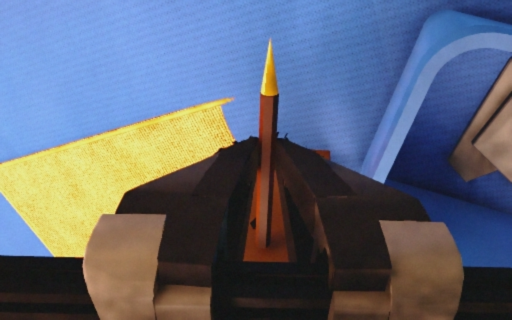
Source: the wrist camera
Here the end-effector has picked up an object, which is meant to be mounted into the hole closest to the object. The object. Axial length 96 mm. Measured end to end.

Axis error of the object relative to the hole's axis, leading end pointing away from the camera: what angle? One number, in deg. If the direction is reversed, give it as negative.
1
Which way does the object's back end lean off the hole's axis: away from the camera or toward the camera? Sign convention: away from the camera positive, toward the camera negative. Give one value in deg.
-1
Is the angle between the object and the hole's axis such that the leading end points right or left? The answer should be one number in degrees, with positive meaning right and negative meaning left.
-9
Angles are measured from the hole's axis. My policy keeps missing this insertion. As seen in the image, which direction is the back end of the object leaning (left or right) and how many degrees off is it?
Right, 9 degrees
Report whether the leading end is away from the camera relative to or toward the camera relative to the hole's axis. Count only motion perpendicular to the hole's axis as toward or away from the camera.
toward
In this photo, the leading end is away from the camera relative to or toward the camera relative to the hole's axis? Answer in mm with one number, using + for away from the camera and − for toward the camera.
-17.3
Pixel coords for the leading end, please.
(262, 244)
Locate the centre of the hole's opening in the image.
(259, 223)
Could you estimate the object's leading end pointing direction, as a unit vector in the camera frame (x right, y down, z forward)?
[-0.03, 0.84, 0.54]
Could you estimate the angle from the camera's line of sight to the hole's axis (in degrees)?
49°
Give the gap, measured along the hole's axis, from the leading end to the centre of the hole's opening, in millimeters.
2.1 mm
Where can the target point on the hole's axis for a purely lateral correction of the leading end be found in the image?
(259, 220)
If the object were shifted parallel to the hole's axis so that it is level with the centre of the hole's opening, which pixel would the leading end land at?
(263, 247)
